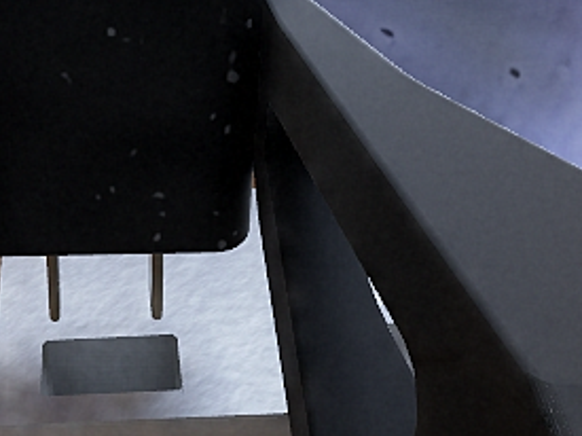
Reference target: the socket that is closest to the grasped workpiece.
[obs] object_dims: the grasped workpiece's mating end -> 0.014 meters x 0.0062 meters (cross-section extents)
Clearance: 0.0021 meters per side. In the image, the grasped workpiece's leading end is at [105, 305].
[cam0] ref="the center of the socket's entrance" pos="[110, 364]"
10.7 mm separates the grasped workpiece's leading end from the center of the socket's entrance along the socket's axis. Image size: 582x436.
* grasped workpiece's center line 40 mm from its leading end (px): [100, 25]
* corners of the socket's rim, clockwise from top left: [42, 340], [177, 333], [182, 390], [40, 396]
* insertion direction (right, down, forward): [0.11, 0.85, 0.52]
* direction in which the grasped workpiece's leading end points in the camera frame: [0.05, 0.85, 0.53]
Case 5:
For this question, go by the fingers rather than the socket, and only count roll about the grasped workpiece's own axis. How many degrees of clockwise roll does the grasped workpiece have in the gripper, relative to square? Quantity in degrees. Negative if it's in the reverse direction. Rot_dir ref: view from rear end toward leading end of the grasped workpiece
-1
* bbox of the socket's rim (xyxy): [40, 333, 182, 396]
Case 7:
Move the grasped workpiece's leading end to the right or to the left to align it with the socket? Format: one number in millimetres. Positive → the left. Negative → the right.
0
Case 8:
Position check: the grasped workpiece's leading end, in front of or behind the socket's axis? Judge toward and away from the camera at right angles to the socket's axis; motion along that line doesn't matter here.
in front
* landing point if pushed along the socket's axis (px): [110, 368]
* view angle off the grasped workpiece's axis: 48 degrees
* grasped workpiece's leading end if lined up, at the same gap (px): [104, 302]
